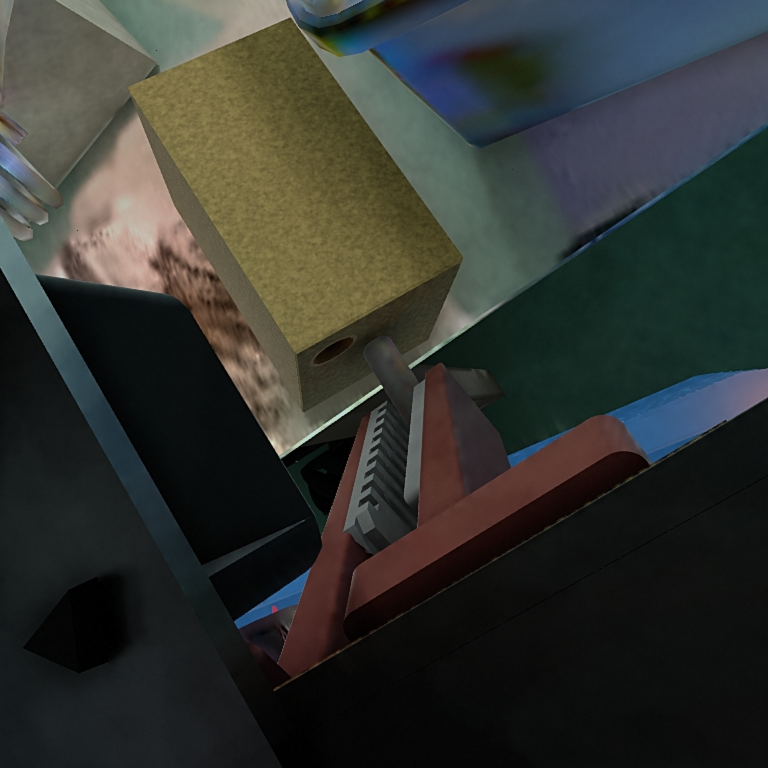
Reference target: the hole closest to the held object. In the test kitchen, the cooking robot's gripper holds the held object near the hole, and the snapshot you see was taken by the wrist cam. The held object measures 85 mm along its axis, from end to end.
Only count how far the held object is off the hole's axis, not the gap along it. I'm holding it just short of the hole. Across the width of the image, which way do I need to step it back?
To the left.

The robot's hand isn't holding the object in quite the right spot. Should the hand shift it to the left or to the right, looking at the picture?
It should shift it to the left.

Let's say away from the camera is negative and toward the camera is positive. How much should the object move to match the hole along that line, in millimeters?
+7 mm
